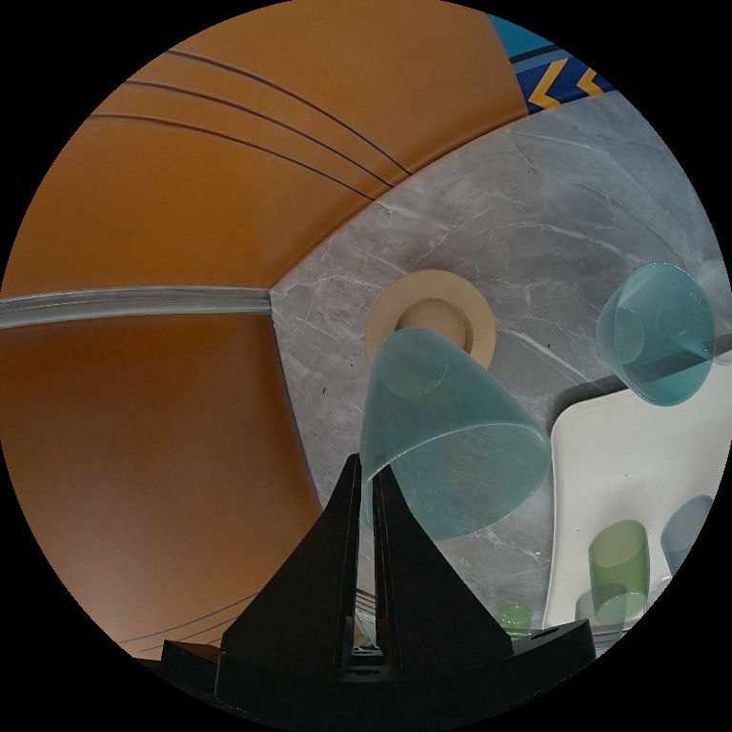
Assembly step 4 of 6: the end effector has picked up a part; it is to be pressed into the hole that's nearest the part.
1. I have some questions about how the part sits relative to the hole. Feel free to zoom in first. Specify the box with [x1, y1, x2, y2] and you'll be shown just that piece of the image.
[240, 280, 550, 590]
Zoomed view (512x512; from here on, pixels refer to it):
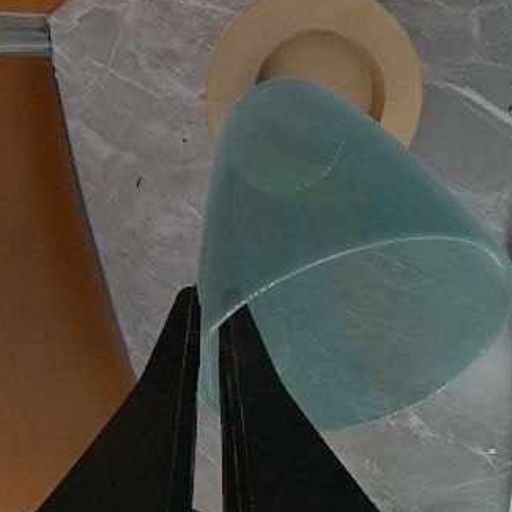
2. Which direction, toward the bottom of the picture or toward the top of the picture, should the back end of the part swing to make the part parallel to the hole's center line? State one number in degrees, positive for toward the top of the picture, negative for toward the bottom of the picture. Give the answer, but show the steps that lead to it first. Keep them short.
Leading end at [284, 136]
50 mm back along its center line: [309, 202]
If it were straight, that would be at [313, 171]
The difference has a component of 32.4 px toward the bottom of the picture
At about 2.82 px/mm, that's 32.4 / 2.82 = 11.5 mm
Its back end leans asin(11.5 / 50) = 13° that way, so its leading end points toward the top of the picture
Answer: 13
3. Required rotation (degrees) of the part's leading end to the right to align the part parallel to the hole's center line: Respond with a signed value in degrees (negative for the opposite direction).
0
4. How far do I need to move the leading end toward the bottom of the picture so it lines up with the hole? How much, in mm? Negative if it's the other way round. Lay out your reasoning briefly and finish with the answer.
Leading end at [284, 136], hole at [322, 98]
Gap along the axis ≈ 10.0 mm
Pushed straight in, it lands at [280, 131]
Its miss has a component of 33.4 px toward the bottom of the picture
Scale that way ≈ 2.13 px/mm
Offset = 33.4 / 2.13 = 15.7 mm
Answer: -15.7
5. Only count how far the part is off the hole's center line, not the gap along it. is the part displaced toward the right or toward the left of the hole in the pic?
toward the left
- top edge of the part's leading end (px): [289, 75]
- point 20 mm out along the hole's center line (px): [335, 105]
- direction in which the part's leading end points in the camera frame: [-0.02, -0.46, 0.89]
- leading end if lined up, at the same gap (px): [328, 101]
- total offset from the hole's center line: 24.9 mm
